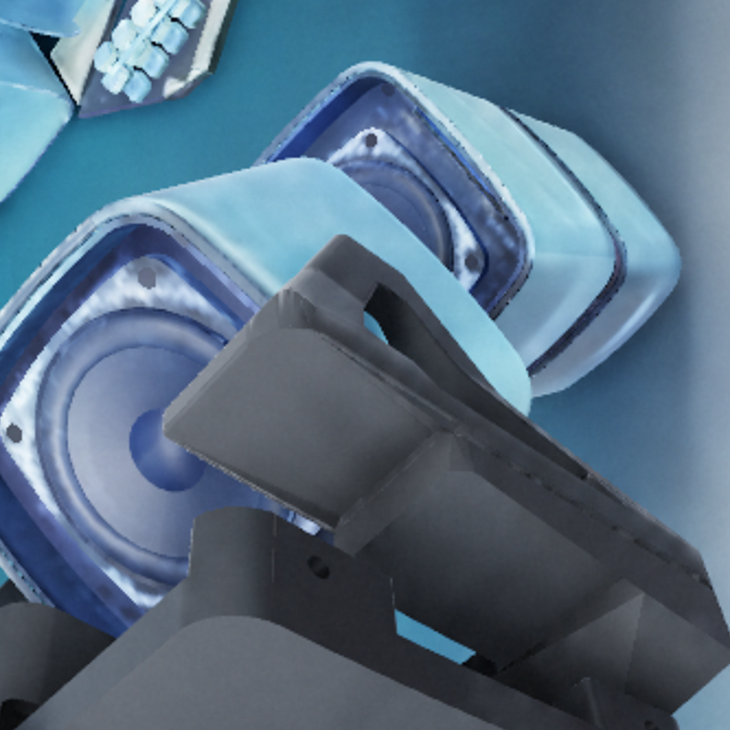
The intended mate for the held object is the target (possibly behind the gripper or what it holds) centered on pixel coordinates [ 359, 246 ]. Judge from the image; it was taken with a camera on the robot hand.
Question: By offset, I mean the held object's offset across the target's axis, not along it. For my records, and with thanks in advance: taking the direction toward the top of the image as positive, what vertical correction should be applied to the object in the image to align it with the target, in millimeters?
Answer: +28.9 mm
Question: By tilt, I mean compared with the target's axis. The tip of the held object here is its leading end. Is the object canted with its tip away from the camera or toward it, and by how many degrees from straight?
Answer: Tip away from the camera, 9°
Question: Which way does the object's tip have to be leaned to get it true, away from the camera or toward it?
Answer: Toward
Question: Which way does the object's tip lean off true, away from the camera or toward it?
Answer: Away
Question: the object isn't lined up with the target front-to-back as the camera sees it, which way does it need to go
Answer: back, away from the camera
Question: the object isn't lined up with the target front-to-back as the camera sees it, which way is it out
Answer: forward, toward the camera
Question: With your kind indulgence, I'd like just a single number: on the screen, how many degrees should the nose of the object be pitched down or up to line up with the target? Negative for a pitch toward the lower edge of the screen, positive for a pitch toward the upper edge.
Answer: -12°
